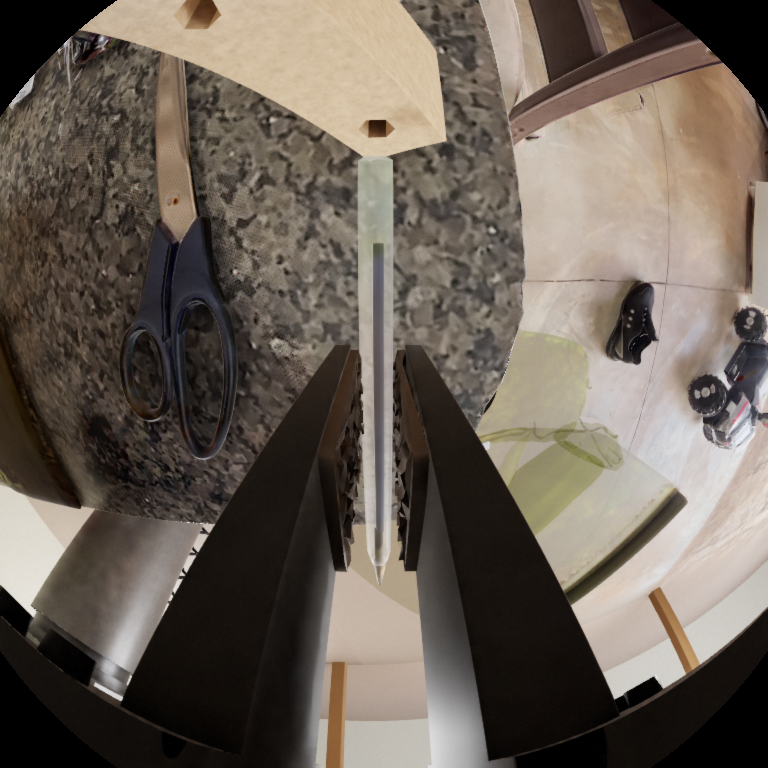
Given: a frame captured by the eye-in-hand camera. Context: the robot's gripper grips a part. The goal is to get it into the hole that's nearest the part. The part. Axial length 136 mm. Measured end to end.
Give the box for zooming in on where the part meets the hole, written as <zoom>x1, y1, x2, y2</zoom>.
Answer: <zoom>220, 0, 480, 260</zoom>
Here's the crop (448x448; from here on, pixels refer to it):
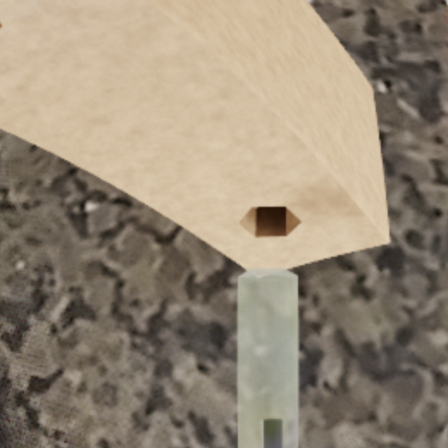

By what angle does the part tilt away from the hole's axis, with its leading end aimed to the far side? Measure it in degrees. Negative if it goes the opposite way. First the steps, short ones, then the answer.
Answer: If it were straight, the part would be seen about 59° from end-on
It's seen about 70° from end-on
Its rear end leans 70 - 59 = 11° to the far side, so its leading end points to the near side
Final answer: -11

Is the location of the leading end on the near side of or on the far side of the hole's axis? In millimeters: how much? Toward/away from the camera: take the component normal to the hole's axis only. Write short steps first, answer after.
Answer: Leading end at (267, 275), hole at (269, 222)
Gap along the axis ≈ 12.4 mm
Pushed straight in, it lands at (268, 207)
Its miss has a component of 14.5 px to the near side
Scale that way ≈ 3.82 px/mm
Offset = 14.5 / 3.82 = 3.8 mm
Final answer: near side, 3.8 mm

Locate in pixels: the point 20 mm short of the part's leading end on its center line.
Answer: (268, 414)

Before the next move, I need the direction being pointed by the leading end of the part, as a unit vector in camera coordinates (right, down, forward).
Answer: [0.00, -0.94, -0.34]
